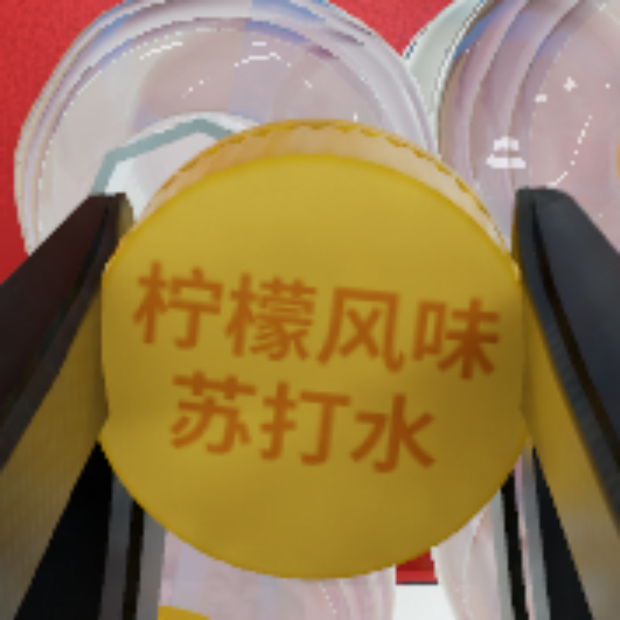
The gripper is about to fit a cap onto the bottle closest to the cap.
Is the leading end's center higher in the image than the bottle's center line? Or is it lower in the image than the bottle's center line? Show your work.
Leading end at [316, 314], bottle at [199, 247]
Gap along the axis ≈ 27.8 mm
Pushed straight on, it lands at [312, 262]
Its miss has a component of 13.9 px down in the image
Scale that way ≈ 9.92 px/mm
Offset = 13.9 / 9.92 = 1.4 mm
Final answer: Lower

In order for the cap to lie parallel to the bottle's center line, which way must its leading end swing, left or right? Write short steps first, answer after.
Leading end at [316, 314]
10 mm back along its center line: [313, 345]
If it were straight, that would be at [317, 340]
The difference has a component of 4.5 px left
At about 14.23 px/mm, that's 4.5 / 14.23 = 0.3 mm
Its rear end leans asin(0.3 / 10) = 2° that way, so its leading end points right
Final answer: Left

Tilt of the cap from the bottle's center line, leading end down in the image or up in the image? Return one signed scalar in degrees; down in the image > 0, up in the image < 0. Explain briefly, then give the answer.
Leading end at [316, 314]
10 mm back along its center line: [313, 345]
If it were straight, that would be at [317, 340]
The difference has a component of 5.6 px down in the image
At about 13.53 px/mm, that's 5.6 / 13.53 = 0.4 mm
Its rear end leans asin(0.4 / 10) = 2° that way, so its leading end points up in the image
Final answer: -2

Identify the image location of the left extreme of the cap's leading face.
[115, 309]

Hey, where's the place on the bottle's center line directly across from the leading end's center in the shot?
[174, 295]
